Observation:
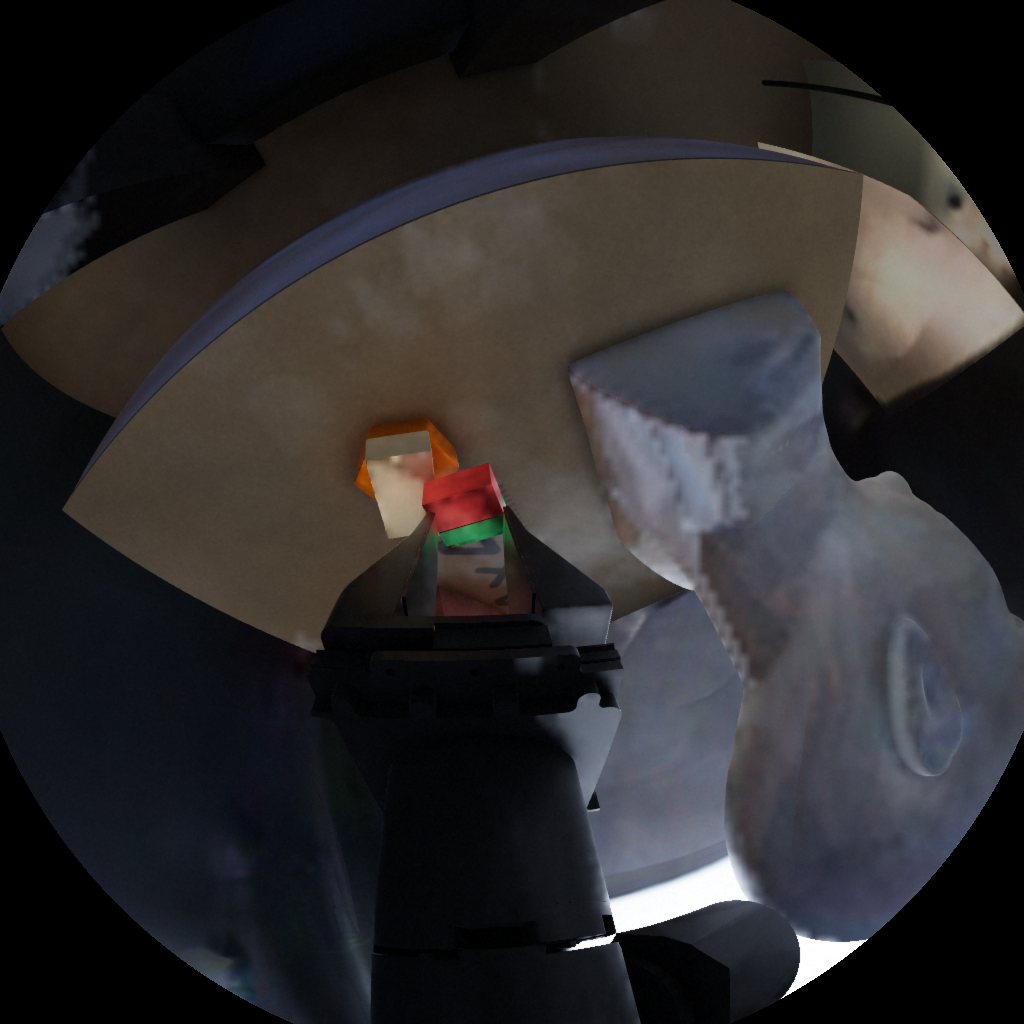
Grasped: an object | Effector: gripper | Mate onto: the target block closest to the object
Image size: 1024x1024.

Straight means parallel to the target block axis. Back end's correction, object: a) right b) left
a
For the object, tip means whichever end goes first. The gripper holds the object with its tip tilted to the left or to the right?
The tip is tilted to the right.
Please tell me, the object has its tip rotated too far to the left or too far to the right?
Too far to the right.
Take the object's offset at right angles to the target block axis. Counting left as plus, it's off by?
-28 mm
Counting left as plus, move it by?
28 mm
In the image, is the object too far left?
No
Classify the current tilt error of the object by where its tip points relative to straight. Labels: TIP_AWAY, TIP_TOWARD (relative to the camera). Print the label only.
TIP_AWAY
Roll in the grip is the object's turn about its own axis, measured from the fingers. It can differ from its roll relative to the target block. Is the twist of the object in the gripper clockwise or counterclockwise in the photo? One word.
counterclockwise
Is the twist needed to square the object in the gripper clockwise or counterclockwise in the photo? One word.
clockwise
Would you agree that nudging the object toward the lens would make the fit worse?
Yes
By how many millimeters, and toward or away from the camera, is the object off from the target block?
2 mm toward the camera.
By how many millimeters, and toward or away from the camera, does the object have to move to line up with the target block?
2 mm away from the camera.
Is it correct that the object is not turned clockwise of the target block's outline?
Yes
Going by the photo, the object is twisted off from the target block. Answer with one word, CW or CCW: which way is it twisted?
CCW
